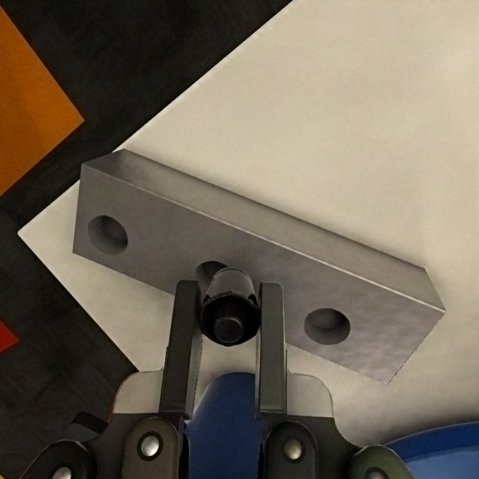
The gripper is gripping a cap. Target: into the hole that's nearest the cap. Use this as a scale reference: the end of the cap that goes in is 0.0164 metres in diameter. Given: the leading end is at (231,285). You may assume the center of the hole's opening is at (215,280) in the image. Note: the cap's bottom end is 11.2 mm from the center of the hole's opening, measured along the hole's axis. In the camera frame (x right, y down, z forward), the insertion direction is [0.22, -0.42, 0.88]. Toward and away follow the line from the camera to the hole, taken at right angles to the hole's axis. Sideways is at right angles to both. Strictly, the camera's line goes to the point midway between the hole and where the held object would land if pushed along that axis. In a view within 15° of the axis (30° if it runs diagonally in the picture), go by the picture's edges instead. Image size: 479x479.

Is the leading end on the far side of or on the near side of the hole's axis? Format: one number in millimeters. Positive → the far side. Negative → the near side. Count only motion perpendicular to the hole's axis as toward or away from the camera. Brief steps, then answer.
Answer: Leading end at (231,285), hole at (215,280)
Gap along the axis ≈ 11.2 mm
Pushed straight in, it lands at (238,270)
Its miss has a component of 19.9 px to the near side
Scale that way ≈ 2.11 px/mm
Offset = 19.9 / 2.11 = 9.4 mm
=> -9.4
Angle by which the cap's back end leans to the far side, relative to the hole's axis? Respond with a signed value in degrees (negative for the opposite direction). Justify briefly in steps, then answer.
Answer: Leading end at (231,285)
20 mm back along its center line: (229,315)
If it were straight, that would be at (216,320)
The difference has a component of 9.0 px to the near side
At about 2.53 px/mm, that's 9.0 / 2.53 = 3.6 mm
Its back end leans asin(3.6 / 20) = 10° that way, so its leading end points to the far side
=> -10
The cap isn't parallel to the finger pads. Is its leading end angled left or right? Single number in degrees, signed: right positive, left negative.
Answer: 1
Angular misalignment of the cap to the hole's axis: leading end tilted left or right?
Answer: Left
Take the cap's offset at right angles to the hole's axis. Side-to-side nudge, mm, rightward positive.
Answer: -6.4 mm
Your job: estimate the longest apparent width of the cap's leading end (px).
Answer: 42
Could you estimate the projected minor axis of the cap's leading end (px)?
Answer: 37
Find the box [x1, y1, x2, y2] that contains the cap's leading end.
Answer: [210, 266, 252, 303]
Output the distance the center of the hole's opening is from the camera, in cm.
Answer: 14.0 cm
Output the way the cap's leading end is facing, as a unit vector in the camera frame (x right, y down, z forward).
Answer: [0.01, -0.33, 0.94]
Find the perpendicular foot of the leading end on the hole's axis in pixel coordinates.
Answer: (206,296)
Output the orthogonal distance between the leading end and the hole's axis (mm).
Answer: 11.4
